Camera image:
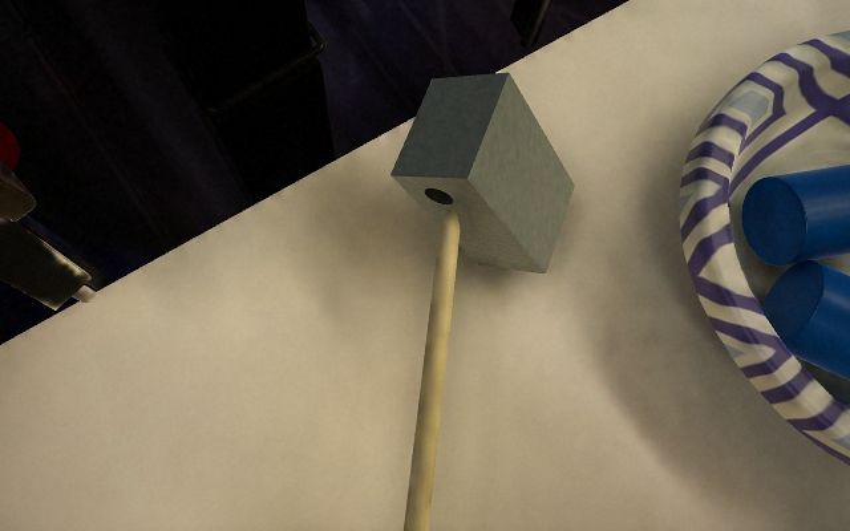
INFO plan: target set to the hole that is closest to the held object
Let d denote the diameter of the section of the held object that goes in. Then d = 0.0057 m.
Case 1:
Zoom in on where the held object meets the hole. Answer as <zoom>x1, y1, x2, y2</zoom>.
<zoom>380, 150, 520, 290</zoom>
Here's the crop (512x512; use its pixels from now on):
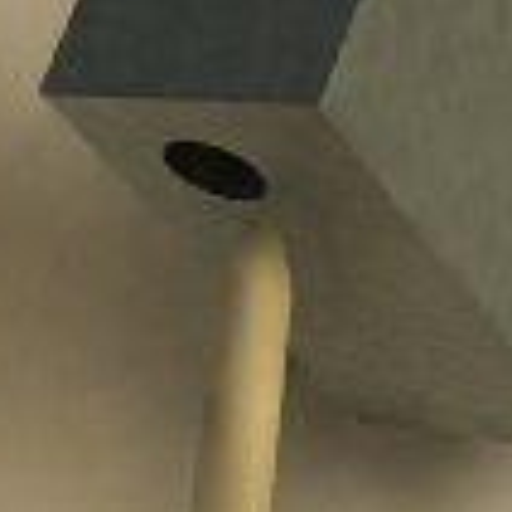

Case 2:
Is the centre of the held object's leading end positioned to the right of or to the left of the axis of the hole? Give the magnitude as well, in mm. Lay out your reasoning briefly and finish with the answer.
Leading end at (262, 222), hole at (215, 171)
Gap along the axis ≈ 1.9 mm
Pushed straight in, it lands at (271, 200)
Its miss has a component of 62.9 px to the right
Scale that way ≈ 13.3 px/mm
Offset = 62.9 / 13.3 = 4.7 mm
Answer: 4.7 mm right

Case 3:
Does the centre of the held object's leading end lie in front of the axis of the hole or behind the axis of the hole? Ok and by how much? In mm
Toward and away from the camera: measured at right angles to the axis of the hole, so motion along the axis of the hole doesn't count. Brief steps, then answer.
Leading end at (262, 222), hole at (215, 171)
Gap along the axis ≈ 1.9 mm
Pushed straight in, it lands at (271, 200)
Its miss has a component of 6.2 px away from the viewer
Scale that way ≈ 5.35 px/mm
Offset = 6.2 / 5.35 = 1.2 mm
Answer: 1.2 mm behind

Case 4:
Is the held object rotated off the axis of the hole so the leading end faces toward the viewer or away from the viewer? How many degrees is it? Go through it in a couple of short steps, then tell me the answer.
If it were straight, the held object would be seen about 67° from end-on
It's seen about 66° from end-on
Its tail end leans 67 - 66 = 1° toward the viewer, so its leading end points away from the viewer
Answer: 1° away

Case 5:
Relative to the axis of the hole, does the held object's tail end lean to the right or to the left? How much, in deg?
14° right

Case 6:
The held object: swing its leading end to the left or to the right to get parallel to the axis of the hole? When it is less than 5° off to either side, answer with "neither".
right

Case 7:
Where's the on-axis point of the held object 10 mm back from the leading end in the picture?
(248, 346)

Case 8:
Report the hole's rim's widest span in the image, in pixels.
114

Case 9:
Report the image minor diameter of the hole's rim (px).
46

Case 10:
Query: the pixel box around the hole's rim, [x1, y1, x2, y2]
[162, 140, 268, 200]

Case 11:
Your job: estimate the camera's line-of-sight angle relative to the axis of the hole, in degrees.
67

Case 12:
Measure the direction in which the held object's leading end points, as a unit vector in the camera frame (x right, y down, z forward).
[0.12, -0.94, 0.32]

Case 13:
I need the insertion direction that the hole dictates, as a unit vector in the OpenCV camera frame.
[0.35, -0.89, 0.29]

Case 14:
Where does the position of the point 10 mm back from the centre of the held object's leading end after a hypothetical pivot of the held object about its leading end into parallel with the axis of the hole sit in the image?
(216, 339)

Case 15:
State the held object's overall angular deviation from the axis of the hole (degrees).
14
